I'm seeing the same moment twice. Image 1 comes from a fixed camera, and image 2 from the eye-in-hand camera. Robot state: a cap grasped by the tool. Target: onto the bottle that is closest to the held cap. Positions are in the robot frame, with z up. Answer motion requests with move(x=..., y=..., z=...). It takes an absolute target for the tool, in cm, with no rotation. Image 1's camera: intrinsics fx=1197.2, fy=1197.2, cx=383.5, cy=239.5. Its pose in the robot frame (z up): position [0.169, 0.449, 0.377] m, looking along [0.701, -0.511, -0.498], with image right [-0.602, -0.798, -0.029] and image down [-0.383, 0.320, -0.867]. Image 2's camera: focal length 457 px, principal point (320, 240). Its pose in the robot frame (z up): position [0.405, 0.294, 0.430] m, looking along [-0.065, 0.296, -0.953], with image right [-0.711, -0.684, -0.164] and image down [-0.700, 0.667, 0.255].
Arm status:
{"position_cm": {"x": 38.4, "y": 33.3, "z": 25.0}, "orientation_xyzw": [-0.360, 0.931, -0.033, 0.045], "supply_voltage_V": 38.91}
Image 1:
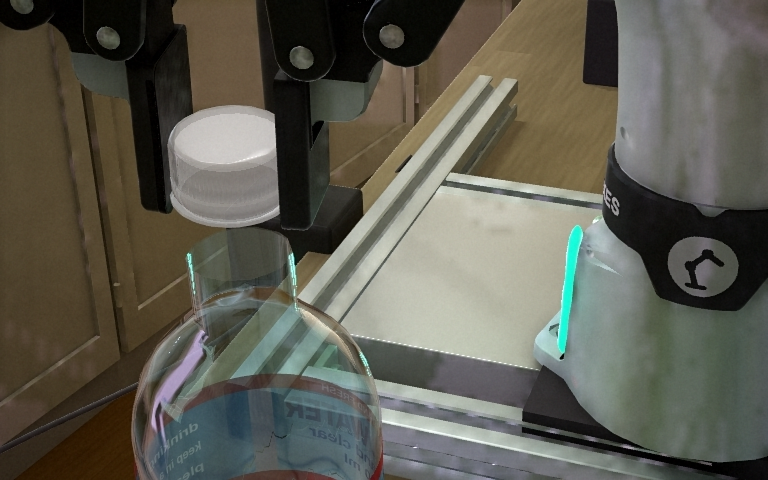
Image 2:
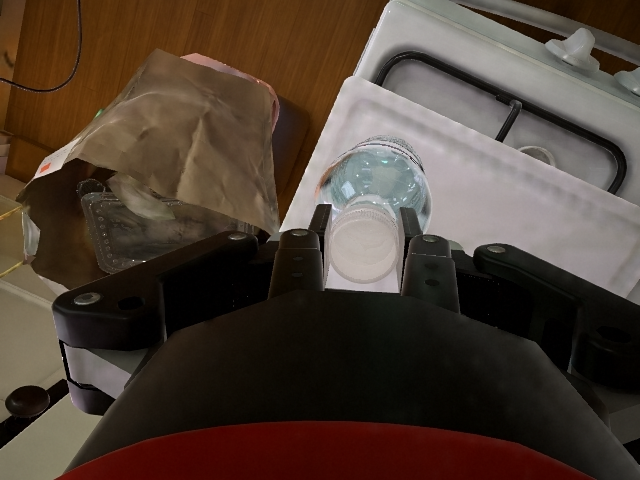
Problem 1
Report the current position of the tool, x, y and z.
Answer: {"x": 38.4, "y": 33.3, "z": 25.0}
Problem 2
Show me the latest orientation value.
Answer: [-0.360, 0.931, -0.033, 0.045]
